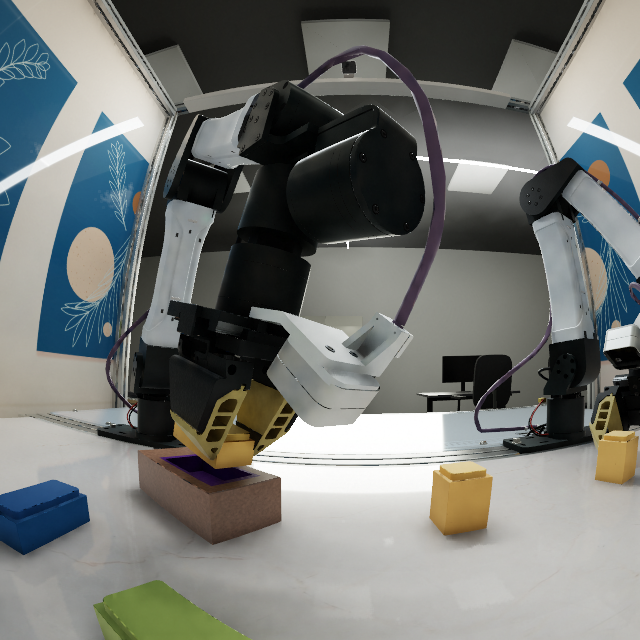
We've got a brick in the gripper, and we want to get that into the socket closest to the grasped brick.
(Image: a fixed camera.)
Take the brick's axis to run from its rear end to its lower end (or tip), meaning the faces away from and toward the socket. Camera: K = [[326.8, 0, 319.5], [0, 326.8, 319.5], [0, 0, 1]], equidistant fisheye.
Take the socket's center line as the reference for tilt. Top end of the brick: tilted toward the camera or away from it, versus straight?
Toward

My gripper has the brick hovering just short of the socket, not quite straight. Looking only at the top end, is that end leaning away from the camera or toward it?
Toward the camera.

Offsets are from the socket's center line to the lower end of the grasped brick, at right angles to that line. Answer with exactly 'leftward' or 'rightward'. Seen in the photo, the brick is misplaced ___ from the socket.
rightward

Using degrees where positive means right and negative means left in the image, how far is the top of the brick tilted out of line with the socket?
8°

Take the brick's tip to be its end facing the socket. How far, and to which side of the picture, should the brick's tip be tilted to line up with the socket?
8° to the right

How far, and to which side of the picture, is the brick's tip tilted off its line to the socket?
8° to the left
